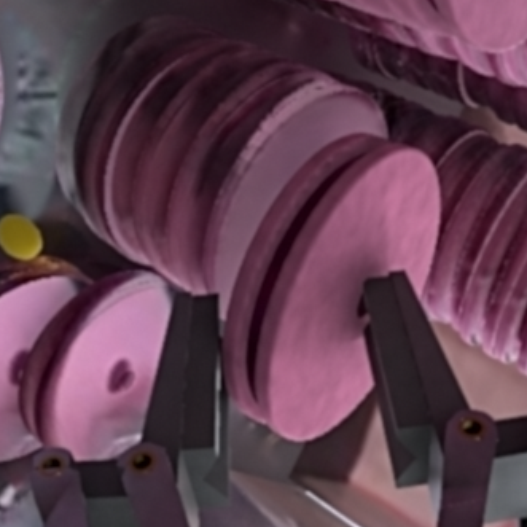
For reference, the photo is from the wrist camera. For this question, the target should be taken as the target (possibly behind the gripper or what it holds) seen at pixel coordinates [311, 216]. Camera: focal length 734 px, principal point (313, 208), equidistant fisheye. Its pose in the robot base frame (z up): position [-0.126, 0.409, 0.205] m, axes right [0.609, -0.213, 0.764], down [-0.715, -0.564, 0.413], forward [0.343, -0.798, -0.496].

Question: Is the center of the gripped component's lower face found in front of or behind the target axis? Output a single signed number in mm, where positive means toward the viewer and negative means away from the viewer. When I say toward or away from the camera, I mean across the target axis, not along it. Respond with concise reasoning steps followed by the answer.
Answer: Leading end at (320, 279), target at (311, 216)
Gap along the axis ≈ 24.8 mm
Pushed straight on, it lands at (257, 241)
Its miss has a component of 33.6 px toward the viewer
Scale that way ≈ 1.63 px/mm
Offset = 33.6 / 1.63 = 20.6 mm
So: 20.6
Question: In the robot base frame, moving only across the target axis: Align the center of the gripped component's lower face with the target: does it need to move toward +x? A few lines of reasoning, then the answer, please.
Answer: Move toward the bottom of the picture ≈ -15.3 mm, along [-0.94, -0.35, 0.00]
Move away from the viewer ≈ 20.6 mm, along [0.35, -0.94, 0.00]
x: -15.3 × -0.94 + 20.6 × 0.35 = 21.6 mm
So: yes
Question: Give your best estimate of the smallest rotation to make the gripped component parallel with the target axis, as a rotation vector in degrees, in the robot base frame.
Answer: [1, -6, 0]
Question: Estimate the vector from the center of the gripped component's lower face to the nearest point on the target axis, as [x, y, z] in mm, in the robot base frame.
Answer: [21.5, -14.0, 0.0]
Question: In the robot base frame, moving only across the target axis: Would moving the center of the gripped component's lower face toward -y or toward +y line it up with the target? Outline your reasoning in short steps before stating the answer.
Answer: Move toward the bottom of the picture ≈ -15.3 mm, along [-0.94, -0.35, 0.00]
Move away from the viewer ≈ 20.6 mm, along [0.35, -0.94, 0.00]
y: -15.3 × -0.35 + 20.6 × -0.94 = -14.0 mm
So: -y
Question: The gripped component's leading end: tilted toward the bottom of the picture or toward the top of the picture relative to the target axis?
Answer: down
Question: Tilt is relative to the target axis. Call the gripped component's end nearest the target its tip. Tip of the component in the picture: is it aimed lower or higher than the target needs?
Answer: lower
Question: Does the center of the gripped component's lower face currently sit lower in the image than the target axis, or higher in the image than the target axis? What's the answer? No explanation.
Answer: lower
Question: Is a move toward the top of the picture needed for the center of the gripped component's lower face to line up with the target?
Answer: yes
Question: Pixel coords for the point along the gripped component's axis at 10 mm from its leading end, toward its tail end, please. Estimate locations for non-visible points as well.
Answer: (350, 292)
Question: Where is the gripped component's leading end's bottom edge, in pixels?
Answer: (257, 416)
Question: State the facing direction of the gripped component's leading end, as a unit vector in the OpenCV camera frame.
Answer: [-0.82, -0.33, 0.47]
